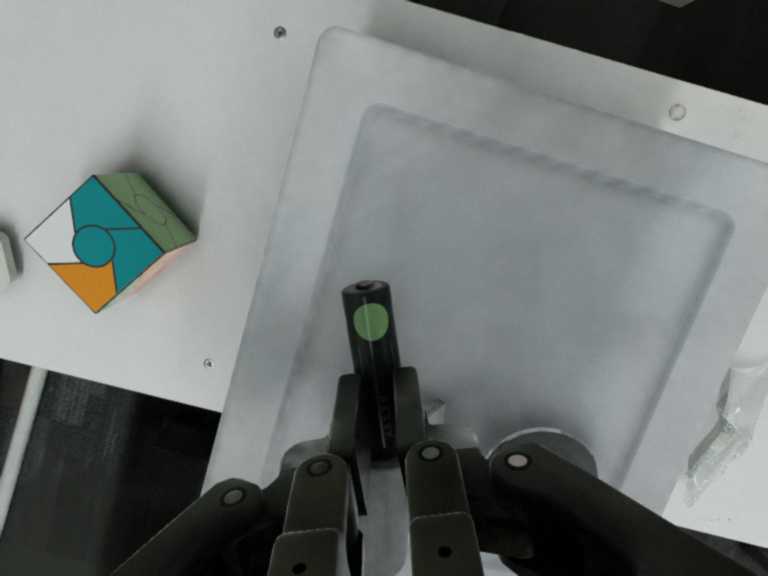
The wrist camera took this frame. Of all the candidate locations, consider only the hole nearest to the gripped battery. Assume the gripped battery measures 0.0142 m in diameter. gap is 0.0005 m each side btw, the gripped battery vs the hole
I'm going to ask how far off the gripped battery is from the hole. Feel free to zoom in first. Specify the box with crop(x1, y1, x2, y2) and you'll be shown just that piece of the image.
crop(240, 290, 500, 550)
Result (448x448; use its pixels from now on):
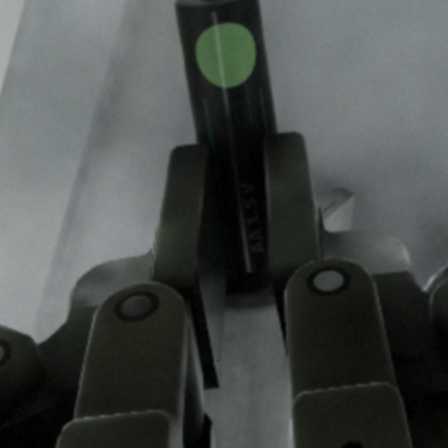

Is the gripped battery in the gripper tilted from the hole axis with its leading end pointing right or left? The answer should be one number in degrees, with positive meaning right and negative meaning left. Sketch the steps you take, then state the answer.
Leading end at (255, 255)
30 mm back along its center line: (232, 102)
If it were straight, that would be at (270, 97)
The difference has a component of 37.9 px left
At about 5.79 px/mm, that's 37.9 / 5.79 = 6.5 mm
Its rear end leans asin(6.5 / 30) = 13° that way, so its leading end points right
So: 13

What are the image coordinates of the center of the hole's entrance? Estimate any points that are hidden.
(234, 271)

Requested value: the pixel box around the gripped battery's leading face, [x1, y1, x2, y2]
[216, 234, 294, 277]

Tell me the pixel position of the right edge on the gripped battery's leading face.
(294, 251)

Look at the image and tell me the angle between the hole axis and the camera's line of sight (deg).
62 deg

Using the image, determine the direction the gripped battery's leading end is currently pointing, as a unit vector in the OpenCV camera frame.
[0.14, 0.95, 0.27]

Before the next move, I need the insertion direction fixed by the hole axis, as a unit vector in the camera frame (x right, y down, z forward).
[-0.08, 0.97, 0.22]

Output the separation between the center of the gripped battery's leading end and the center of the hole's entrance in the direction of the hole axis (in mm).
3.3 mm

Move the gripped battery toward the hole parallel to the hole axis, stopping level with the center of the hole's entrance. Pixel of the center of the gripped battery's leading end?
(254, 272)
